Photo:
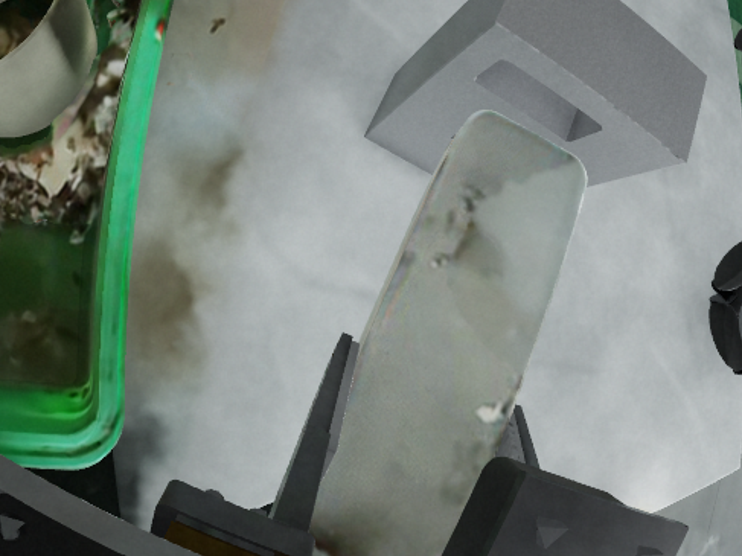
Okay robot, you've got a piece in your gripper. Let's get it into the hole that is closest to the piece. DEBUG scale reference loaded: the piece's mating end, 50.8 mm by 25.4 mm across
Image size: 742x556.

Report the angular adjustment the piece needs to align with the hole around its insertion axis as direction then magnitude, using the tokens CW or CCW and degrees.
CW 10.1
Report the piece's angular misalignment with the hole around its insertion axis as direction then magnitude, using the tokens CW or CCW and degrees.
CCW 10.1
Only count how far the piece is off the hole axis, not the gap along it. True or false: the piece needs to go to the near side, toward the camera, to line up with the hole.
False
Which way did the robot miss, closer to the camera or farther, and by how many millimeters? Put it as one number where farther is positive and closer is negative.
-10.2 mm
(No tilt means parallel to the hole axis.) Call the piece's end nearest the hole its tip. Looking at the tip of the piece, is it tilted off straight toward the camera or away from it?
Away
